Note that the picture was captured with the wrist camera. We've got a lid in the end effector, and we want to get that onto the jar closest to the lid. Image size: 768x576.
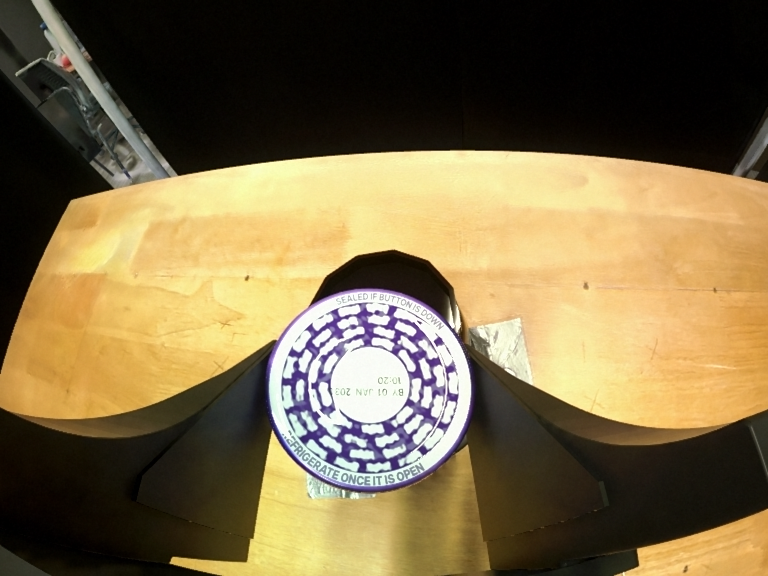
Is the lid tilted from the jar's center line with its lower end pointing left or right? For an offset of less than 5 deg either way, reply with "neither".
Left
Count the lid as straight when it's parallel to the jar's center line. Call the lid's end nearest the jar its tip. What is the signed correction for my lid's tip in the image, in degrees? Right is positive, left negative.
13°
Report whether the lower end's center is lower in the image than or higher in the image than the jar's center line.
Lower
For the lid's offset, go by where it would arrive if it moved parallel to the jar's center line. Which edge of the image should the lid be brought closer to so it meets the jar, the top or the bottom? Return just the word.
top
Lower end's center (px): [369, 390]
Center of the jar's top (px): [379, 316]
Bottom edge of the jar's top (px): [379, 395]
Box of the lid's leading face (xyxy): [268, 297, 471, 493]
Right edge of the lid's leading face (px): [471, 389]
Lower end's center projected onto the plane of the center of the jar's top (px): [376, 396]
